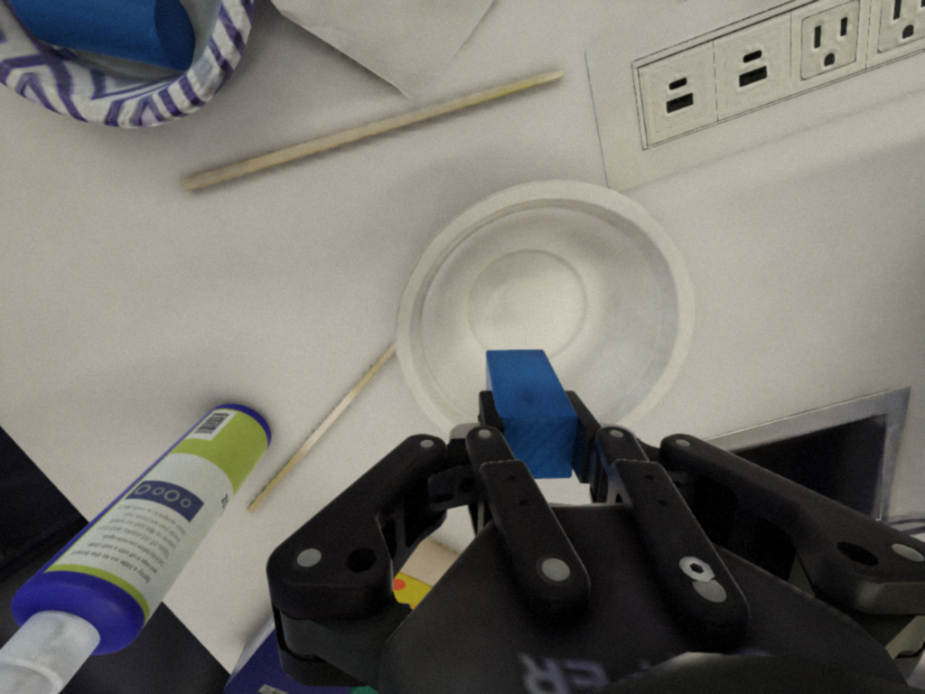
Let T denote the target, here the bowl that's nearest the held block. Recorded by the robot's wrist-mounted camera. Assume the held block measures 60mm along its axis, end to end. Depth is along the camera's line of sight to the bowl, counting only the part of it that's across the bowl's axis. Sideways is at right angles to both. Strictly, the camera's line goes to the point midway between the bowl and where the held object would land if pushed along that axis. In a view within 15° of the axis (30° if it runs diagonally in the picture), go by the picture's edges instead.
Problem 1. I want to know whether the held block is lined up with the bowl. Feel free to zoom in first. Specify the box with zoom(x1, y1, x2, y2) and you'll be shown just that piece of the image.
zoom(240, 110, 780, 650)
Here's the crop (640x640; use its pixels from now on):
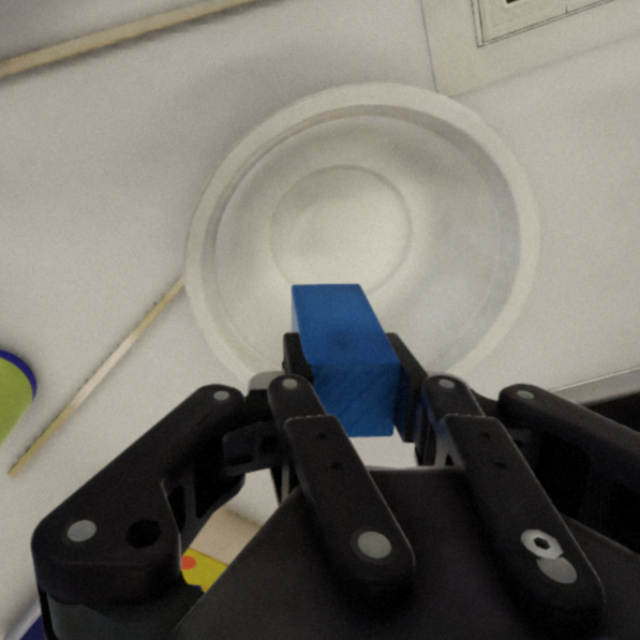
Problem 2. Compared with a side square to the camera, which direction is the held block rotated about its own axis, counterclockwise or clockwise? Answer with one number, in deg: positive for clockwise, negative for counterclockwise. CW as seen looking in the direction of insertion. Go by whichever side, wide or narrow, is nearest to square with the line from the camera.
17
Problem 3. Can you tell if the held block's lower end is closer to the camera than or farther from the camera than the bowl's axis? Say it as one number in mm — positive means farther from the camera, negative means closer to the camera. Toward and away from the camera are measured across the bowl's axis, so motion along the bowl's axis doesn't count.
8.5
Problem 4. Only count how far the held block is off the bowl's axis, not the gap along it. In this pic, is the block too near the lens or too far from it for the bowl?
Too far
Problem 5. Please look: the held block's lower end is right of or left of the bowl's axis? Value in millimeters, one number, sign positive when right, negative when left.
-21.2
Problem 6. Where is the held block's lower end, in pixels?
[324, 314]
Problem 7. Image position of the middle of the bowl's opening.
[360, 273]
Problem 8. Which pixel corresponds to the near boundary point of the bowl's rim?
[302, 120]
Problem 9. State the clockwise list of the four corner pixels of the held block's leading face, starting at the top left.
[291, 284], [360, 282], [356, 342], [290, 343]
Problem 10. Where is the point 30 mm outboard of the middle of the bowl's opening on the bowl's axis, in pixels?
[377, 304]
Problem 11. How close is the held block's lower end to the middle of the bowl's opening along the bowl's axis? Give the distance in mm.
7.0 mm
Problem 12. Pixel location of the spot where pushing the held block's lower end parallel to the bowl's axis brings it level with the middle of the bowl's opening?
[322, 306]
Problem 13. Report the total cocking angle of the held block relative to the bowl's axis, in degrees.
0
